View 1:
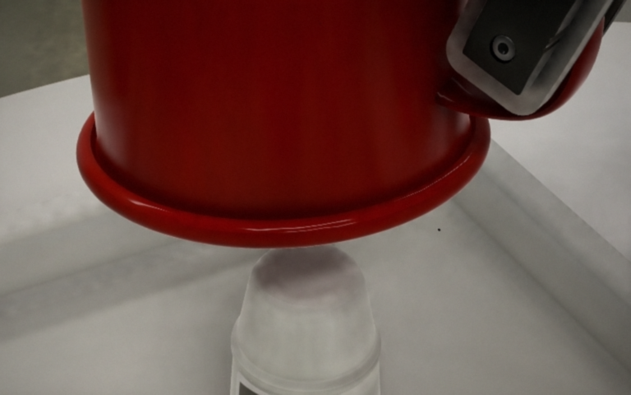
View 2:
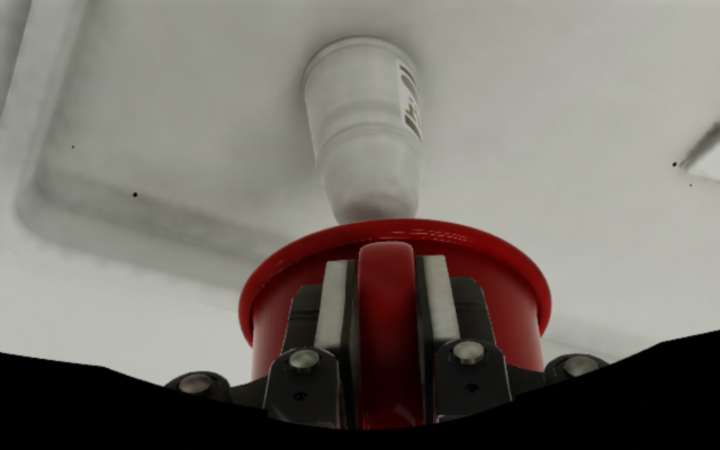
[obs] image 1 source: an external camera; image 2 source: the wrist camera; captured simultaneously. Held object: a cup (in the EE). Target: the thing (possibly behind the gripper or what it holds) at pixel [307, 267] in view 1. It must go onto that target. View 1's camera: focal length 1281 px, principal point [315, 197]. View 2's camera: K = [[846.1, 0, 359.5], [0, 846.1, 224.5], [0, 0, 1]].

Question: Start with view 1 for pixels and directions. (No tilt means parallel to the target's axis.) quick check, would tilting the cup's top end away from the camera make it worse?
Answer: yes

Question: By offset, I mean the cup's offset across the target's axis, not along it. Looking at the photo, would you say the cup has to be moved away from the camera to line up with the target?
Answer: No

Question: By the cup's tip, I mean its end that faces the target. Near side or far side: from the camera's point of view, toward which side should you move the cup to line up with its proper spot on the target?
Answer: Near side

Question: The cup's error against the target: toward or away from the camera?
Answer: Away

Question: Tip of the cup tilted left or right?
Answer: Right

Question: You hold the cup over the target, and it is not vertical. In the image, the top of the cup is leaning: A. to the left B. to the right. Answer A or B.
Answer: A

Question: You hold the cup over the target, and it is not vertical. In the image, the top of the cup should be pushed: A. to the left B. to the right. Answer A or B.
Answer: B

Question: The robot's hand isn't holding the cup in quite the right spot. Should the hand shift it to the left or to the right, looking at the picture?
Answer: It should shift it to the right.

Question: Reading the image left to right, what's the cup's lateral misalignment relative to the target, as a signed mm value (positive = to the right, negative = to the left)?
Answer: -6 mm

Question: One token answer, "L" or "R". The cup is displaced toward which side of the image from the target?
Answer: L
